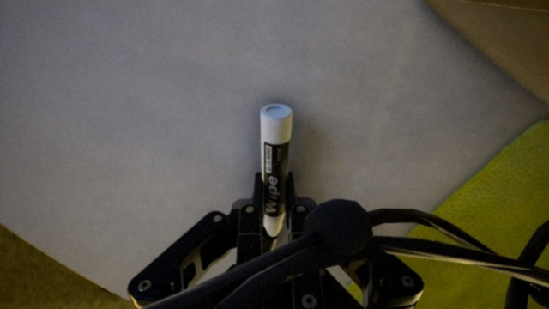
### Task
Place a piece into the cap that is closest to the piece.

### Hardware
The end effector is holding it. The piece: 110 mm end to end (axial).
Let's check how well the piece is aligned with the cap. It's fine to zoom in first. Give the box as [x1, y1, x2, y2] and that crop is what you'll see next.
[230, 170, 330, 270]
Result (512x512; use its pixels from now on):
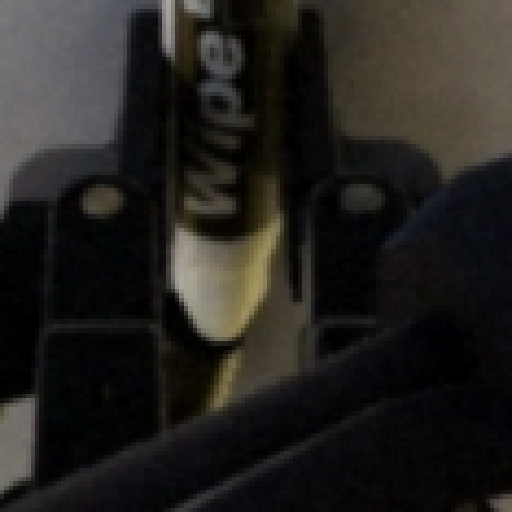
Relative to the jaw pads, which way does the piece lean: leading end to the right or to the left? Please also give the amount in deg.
0 degrees
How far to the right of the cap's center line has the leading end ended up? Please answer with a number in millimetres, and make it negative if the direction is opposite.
2.5
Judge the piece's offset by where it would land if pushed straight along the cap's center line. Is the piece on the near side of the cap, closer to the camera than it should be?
Yes
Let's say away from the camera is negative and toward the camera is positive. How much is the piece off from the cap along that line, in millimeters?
+1.6 mm
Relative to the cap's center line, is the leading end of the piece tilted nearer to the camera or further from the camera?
Further
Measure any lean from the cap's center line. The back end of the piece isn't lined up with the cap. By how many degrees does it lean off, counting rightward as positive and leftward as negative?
-13°
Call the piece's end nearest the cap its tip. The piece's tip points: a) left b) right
b
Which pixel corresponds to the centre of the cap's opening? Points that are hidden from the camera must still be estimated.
(202,320)
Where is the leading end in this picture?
(219,320)
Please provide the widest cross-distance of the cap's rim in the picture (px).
92
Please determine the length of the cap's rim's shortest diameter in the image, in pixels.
65
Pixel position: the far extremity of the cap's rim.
(215,291)
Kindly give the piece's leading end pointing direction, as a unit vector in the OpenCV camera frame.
[-0.02, 0.81, 0.59]
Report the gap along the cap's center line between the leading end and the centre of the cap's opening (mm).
3.1
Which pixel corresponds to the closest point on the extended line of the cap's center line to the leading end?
(208,307)
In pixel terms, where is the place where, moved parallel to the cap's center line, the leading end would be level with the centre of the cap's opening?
(214,333)
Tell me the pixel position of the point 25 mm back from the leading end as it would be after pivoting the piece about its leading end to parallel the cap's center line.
(268,206)
